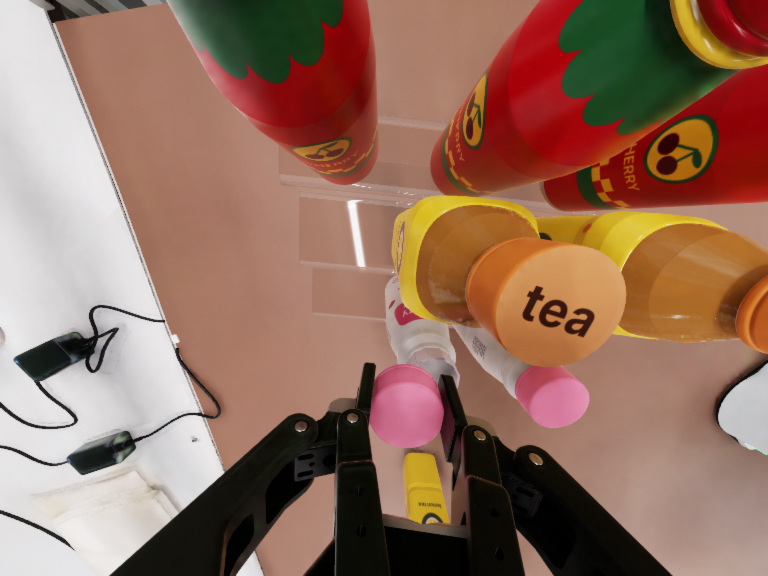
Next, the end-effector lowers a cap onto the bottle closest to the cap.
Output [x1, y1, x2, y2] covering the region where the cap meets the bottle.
[300, 310, 470, 480]
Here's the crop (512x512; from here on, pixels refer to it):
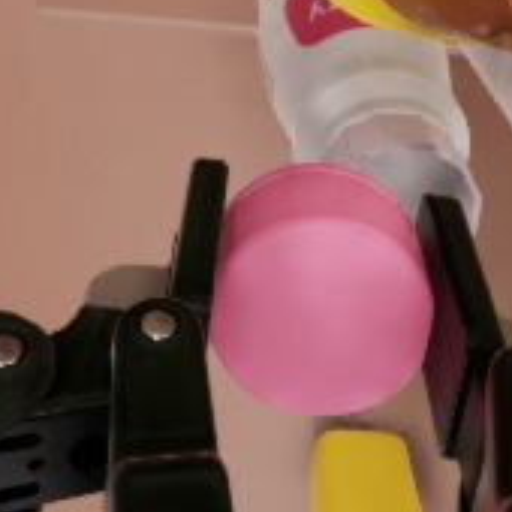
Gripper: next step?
Tilt the cap's back end 4° away from the camera, pivoting on its leading end. Move the cap 19.1 mm right and 5.0 mm away from the camera. Then push it straight on.
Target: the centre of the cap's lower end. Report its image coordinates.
x=314, y=252
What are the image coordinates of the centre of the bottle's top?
x=402, y=212
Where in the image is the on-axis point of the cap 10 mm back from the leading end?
x=317, y=287
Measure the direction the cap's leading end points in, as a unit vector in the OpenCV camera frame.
[0.03, -0.21, 0.98]
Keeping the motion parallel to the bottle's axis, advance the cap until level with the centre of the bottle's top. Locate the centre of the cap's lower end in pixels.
x=309, y=211
